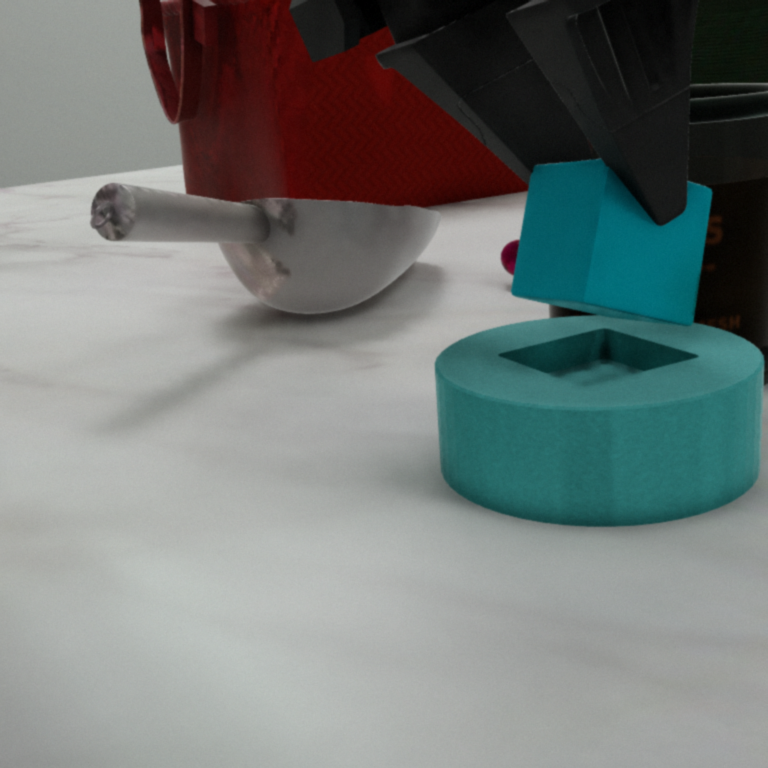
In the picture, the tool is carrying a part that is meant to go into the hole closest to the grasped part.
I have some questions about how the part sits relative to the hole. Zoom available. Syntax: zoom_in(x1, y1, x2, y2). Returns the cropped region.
zoom_in(378, 130, 768, 520)
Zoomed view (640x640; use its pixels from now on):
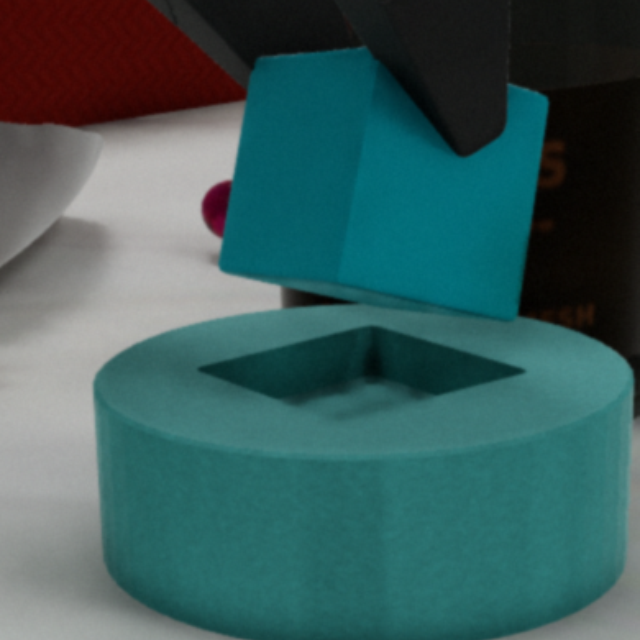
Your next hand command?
Swing the part's tail end 12 degrees to the left and 17 degrees nearer to the camera, pivoting on its bottom. Turn it 4 degrees anticlockwise, as seen from its tail end. Then push it straight in.
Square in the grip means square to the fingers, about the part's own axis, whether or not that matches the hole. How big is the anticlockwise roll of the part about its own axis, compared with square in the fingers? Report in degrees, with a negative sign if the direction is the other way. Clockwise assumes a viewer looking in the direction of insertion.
-2
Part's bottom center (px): (359, 297)
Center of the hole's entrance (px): (355, 369)
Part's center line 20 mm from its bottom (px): (382, 185)
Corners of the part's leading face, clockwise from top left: (209, 271), (335, 284), (519, 324), (381, 308)
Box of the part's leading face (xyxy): [209, 271, 519, 324]
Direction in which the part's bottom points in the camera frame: [-0.19, 0.98, 0.05]
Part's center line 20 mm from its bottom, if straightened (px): (358, 185)
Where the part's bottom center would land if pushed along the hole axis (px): (360, 369)
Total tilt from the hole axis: 21 degrees
